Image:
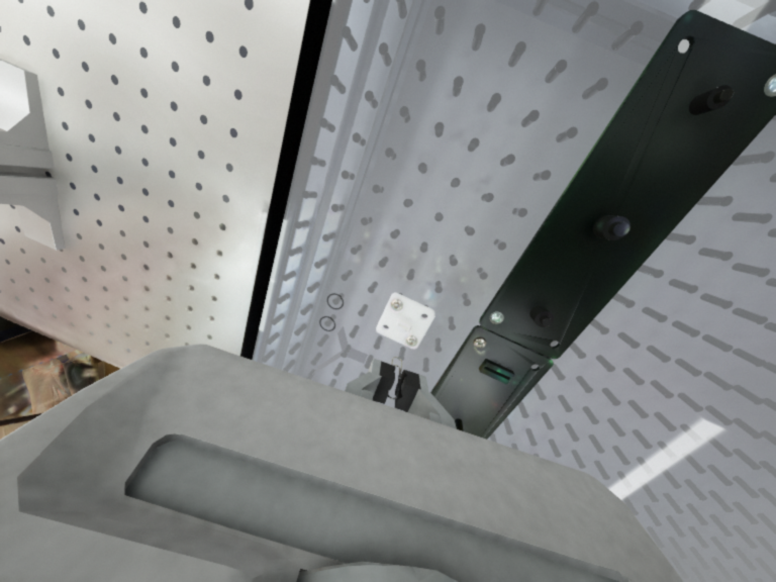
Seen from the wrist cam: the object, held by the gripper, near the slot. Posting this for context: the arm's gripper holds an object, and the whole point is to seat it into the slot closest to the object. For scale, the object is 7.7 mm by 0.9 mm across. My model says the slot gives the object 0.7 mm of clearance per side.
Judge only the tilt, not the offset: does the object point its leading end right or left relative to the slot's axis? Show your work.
Leading end at (397, 357)
30 mm back along its center line: (393, 392)
If it were straight, that would be at (390, 387)
The difference has a component of 3.9 px right
At about 1.69 px/mm, that's 3.9 / 1.69 = 2.3 mm
Its tail end leans asin(2.3 / 30) = 4° that way, so its leading end points left
=> left
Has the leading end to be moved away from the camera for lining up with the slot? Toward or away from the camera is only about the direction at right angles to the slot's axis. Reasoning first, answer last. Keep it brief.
Leading end at (397, 357), slot at (403, 326)
Gap along the axis ≈ 33.0 mm
Pushed straight in, it lands at (403, 333)
Its miss has a component of 6.4 px away from the camera
Scale that way ≈ 1.06 px/mm
Offset = 6.4 / 1.06 = 6.0 mm
=> no
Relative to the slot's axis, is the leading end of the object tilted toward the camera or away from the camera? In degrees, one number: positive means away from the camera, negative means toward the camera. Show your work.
If it were straight, the object would be seen about 37° from end-on
It's seen about 44° from end-on
Its tail end leans 44 - 37 = 7° away from the camera, so its leading end points toward the camera
=> -7
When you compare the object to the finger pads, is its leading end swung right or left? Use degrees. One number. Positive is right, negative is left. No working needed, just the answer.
0
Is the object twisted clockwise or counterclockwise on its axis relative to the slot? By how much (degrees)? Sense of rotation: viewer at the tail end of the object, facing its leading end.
Can't tell exactly from this view: somewhere between 4 deg clockwise and 25 deg counterclockwise. I'd look again from closer, or from another side.
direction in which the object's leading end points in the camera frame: [0.12, -0.48, 0.87]
